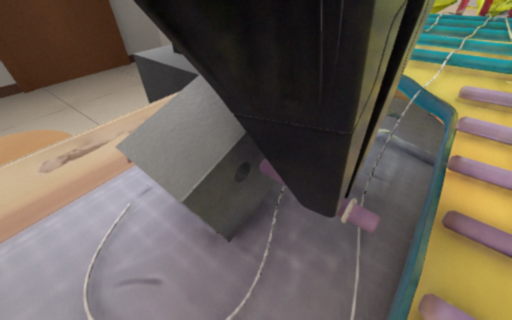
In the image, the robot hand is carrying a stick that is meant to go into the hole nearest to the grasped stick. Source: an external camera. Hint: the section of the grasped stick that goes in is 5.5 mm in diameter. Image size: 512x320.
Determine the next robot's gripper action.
Move the stick 6.0 mm toward the bottom of the picture and 2.9 mm nearer to the camera. Then guide it straight in.
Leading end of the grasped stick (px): (263, 164)
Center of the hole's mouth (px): (242, 172)
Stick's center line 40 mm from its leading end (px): (377, 225)
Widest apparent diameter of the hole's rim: 24 px
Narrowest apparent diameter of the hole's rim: 12 px
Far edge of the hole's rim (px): (248, 174)
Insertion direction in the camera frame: [-0.77, -0.42, 0.48]
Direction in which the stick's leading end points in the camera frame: [-0.77, -0.41, 0.49]
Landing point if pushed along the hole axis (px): (254, 159)
